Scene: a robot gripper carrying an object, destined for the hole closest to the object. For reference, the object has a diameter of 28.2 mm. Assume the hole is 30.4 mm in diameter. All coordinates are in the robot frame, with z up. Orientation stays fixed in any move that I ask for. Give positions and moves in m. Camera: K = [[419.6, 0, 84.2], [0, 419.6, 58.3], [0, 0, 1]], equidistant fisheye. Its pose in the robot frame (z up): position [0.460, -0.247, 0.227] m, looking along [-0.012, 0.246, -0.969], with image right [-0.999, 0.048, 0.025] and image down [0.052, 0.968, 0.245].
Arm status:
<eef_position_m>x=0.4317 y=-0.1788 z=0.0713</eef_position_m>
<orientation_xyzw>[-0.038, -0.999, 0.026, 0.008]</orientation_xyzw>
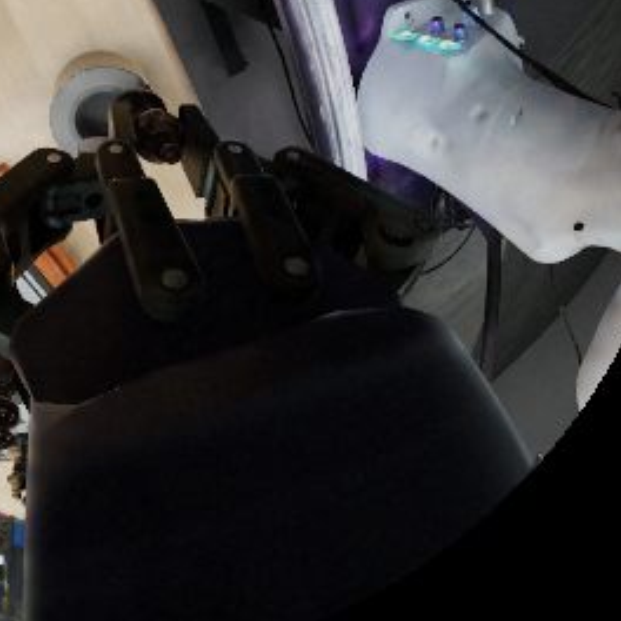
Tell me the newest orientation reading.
[-0.038, -0.999, 0.026, 0.008]
